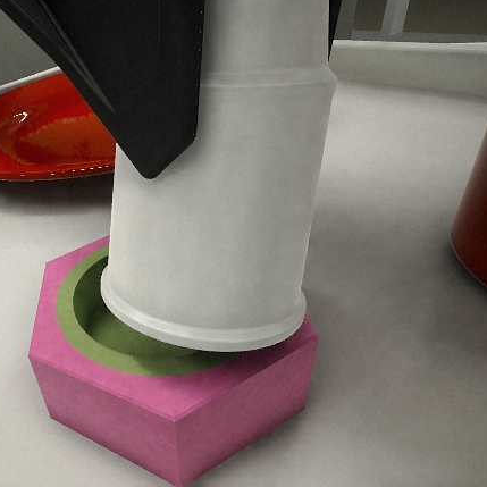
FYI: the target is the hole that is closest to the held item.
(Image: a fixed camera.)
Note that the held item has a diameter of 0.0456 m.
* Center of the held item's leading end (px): (195, 291)
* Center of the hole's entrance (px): (155, 291)
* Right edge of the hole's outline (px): (246, 287)
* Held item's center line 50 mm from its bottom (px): (221, 67)
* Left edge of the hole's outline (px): (73, 294)
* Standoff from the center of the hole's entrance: 8.5 mm
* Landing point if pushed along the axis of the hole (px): (196, 317)
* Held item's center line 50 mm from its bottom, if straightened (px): (188, 78)
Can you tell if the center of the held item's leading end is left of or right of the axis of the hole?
Right
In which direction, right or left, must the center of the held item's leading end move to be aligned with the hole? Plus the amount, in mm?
Left, 10.0 mm
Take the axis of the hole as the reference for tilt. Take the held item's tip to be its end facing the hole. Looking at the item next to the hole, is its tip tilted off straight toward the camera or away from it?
Its tip is tilted off toward the camera.
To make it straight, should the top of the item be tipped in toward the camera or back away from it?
It should be tipped 11 degrees in toward the camera.
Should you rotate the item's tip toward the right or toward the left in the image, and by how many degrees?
Toward the right, 8°
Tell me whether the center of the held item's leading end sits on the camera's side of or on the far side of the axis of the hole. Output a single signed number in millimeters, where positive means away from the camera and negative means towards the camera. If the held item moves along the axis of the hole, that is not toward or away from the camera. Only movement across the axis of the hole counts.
-10.5
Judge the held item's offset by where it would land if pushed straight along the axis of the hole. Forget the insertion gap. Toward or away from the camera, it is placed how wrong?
Too much toward the camera
